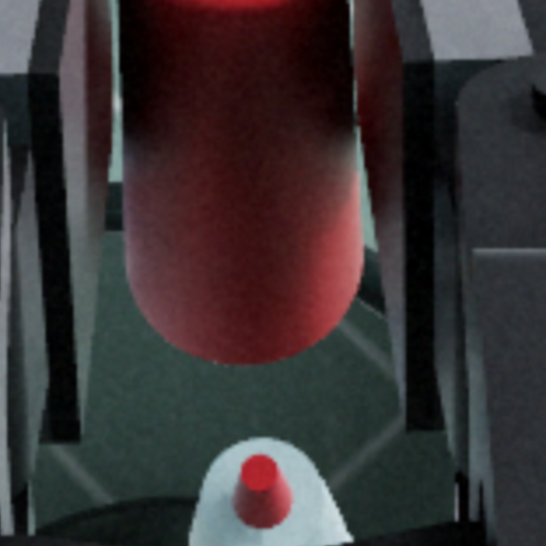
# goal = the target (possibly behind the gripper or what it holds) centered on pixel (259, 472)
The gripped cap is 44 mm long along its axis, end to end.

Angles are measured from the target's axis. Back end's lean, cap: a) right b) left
a

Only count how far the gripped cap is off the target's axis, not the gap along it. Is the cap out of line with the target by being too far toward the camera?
No

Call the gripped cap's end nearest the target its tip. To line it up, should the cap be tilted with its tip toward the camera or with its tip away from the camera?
Tilt it 4° with its tip away from the camera.

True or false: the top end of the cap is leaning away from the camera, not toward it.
True
